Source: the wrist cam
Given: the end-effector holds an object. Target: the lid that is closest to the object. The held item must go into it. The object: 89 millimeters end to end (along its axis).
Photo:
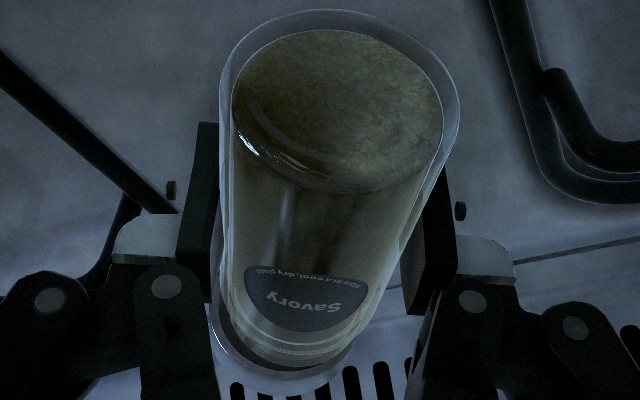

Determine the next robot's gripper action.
Tilt the object's tail end 2° away from the camera, pivoting on its leading end. Move the object 2 mm left. Then push it straight in.
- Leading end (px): [295, 301]
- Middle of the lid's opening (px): [286, 305]
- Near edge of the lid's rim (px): [271, 369]
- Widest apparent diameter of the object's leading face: 135 px
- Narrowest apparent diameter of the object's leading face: 123 px
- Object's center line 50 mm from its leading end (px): [316, 206]
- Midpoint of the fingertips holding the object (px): [316, 149]
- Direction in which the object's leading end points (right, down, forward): [-0.13, 0.55, 0.82]
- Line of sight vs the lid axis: 27°
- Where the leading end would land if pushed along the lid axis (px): [294, 306]
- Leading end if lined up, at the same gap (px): [287, 300]
